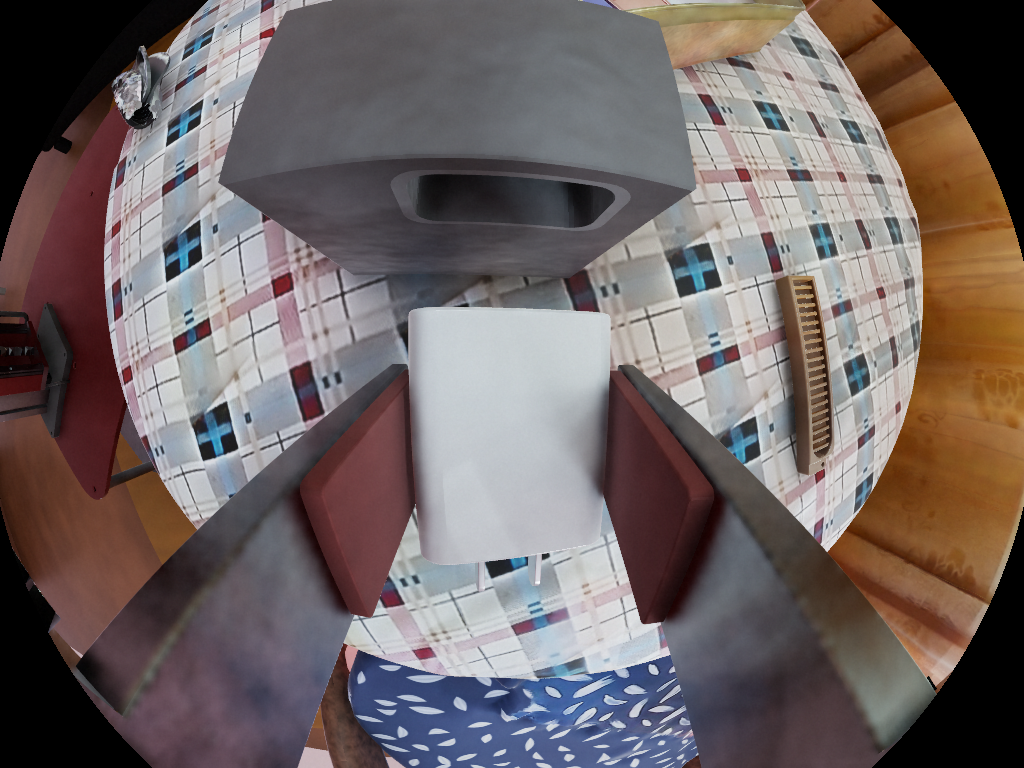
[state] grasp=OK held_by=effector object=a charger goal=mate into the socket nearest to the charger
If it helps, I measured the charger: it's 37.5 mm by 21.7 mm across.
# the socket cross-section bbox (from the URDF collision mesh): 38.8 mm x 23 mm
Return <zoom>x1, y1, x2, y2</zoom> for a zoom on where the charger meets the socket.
<zoom>140, 0, 730, 590</zoom>
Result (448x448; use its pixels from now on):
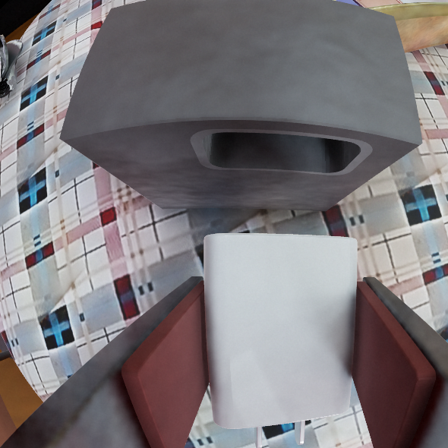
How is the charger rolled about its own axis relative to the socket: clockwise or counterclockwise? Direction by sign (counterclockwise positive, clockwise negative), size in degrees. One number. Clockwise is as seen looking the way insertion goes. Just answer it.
-7
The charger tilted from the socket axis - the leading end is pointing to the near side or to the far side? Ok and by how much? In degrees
Near side, 1 deg
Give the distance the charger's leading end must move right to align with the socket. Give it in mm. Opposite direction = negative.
0.0
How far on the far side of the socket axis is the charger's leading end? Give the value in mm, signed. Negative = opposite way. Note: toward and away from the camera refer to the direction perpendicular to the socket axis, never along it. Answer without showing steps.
2.5
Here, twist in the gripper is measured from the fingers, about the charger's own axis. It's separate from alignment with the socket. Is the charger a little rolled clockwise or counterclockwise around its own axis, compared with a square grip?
Clockwise
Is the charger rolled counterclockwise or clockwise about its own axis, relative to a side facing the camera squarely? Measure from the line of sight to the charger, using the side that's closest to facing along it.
Clockwise
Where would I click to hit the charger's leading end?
(279, 238)
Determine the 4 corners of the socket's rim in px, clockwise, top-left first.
(198, 133), (368, 144), (338, 174), (211, 168)
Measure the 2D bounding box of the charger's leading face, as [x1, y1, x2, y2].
[204, 232, 355, 243]
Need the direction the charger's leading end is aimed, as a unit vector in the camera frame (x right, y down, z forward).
[0.00, -1.00, -0.09]
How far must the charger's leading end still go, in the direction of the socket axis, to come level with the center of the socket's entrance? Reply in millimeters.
22.1 mm
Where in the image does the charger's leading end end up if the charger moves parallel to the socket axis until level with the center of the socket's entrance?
(280, 157)
